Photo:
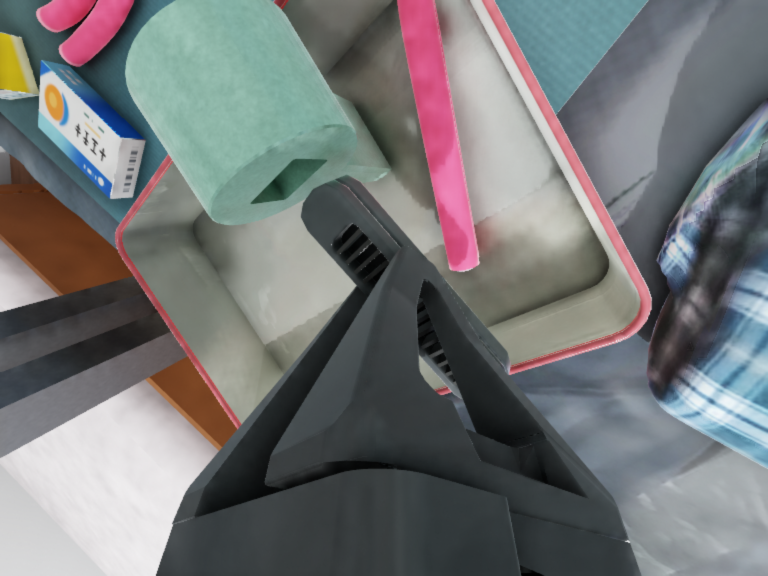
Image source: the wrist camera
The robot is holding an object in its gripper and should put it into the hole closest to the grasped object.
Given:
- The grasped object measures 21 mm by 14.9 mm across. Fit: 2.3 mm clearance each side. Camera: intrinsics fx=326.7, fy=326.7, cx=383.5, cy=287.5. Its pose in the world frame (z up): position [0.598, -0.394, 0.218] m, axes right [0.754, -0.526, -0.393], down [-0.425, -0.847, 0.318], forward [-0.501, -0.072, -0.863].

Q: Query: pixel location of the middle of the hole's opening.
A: (289, 181)

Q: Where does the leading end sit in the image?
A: (319, 190)

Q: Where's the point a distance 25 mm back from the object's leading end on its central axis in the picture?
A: (368, 245)

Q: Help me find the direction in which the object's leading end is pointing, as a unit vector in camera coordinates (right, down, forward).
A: [-0.66, -0.75, -0.09]

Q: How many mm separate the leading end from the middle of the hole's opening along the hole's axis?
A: 9 mm

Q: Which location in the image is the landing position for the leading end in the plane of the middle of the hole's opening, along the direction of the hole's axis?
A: (305, 166)

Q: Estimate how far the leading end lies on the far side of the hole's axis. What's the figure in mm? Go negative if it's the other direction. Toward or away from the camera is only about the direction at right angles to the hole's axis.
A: -5

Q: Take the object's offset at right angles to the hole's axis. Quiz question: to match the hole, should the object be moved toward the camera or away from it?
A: Away from it

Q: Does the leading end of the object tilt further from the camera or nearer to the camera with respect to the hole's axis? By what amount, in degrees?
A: 0.4 deg nearer

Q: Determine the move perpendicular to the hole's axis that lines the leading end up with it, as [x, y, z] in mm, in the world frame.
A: [-8.6, 0.0, 0.1]

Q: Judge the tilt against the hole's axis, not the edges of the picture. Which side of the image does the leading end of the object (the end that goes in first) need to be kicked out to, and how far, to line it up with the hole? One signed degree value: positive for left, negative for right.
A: -9.8°

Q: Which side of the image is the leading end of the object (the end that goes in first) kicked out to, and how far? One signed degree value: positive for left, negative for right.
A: 9.8°

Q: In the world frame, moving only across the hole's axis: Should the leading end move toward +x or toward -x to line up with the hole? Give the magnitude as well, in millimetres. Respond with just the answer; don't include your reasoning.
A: 9 mm -x

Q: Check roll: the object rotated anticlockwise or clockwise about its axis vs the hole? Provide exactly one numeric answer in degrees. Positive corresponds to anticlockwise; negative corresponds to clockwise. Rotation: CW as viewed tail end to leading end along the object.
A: 8.1

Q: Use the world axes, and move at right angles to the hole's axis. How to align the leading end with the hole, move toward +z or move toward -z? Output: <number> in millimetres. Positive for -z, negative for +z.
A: 0

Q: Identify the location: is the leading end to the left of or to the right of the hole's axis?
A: right

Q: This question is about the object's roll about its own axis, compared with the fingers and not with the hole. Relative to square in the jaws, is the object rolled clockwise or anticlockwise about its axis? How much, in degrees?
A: 4.0 deg anticlockwise

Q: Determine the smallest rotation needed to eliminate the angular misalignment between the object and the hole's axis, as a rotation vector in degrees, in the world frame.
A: [-6, 0, -8]
